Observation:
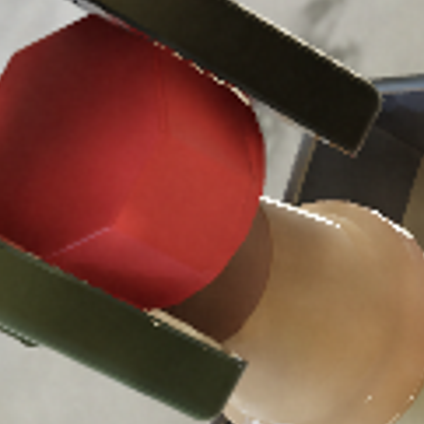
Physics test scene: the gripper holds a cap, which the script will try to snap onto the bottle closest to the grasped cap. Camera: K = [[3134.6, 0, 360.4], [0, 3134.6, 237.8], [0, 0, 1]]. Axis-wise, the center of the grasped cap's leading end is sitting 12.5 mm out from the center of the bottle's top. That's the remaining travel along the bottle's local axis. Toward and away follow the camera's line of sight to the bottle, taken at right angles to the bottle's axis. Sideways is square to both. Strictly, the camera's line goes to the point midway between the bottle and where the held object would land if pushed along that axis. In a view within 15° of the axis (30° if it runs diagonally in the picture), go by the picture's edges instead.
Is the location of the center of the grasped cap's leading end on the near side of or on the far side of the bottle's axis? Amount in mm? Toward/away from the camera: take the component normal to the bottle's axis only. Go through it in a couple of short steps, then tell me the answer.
Leading end at (164, 192), bottle at (199, 269)
Gap along the axis ≈ 12.5 mm
Pushed straight on, it lands at (244, 233)
Its miss has a component of 24.6 px to the near side
Scale that way ≈ 7.58 px/mm
Offset = 24.6 / 7.58 = 3.2 mm
Answer: Near side, 3.2 mm
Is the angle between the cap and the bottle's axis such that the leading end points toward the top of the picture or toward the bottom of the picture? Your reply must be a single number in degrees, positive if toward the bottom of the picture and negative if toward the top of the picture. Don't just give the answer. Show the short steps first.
Leading end at (164, 192)
10 mm back along its center line: (96, 156)
If it were straight, that would be at (97, 157)
The difference has a component of 1.1 px toward the top of the picture
At about 10.93 px/mm, that's 1.1 / 10.93 = 0.1 mm
Its rear end leans asin(0.1 / 10) = 1° that way, so its leading end points toward the bottom of the picture
Answer: 1
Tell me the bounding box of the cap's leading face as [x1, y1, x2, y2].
[67, 76, 266, 310]
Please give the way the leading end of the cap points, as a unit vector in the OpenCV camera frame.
[0.58, 0.32, 0.75]
